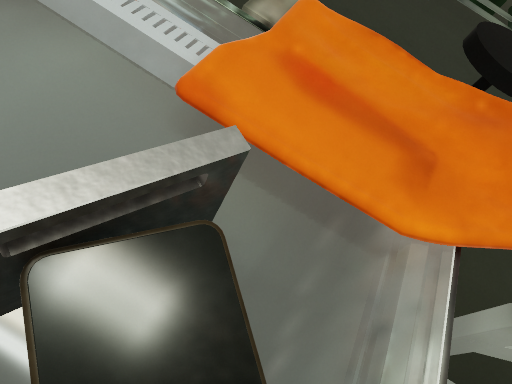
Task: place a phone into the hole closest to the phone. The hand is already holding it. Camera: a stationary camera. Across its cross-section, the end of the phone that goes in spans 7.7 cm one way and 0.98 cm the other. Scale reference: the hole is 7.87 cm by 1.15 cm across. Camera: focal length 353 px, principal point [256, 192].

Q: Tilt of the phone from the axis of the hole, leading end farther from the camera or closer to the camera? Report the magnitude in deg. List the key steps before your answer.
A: If it were straight, the phone would be seen about 69° from end-on
It's seen about 76° from end-on
Its rear end leans 76 - 69 = 7° farther from the camera, so its leading end points closer to the camera
Final answer: Closer, 7°
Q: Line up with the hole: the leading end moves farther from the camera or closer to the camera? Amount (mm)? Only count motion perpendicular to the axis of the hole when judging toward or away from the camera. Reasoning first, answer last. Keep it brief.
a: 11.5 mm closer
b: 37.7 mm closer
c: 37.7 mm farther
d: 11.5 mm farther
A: Leading end at [129, 235], hole at [119, 210]
Gap along the axis ≈ 6.9 mm
Pushed straight in, it lands at [122, 221]
Its miss has a component of 11.6 px farther from the camera
Scale that way ≈ 1.01 px/mm
Offset = 11.6 / 1.01 = 11.5 mm
Final answer: a
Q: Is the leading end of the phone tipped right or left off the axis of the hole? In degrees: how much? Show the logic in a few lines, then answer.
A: Leading end at [129, 235]
50 mm back along its center line: [156, 363]
If it were straight, that would be at [187, 348]
The difference has a component of 35.2 px left
At about 2.95 px/mm, that's 35.2 / 2.95 = 11.9 mm
Its rear end leans asin(11.9 / 50) = 14° that way, so its leading end points right
Final answer: Right, 14°
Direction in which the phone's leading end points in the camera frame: [-0.29, -0.92, 0.27]
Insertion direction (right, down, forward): [-0.52, -0.80, 0.29]
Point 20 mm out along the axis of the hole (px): [141, 254]
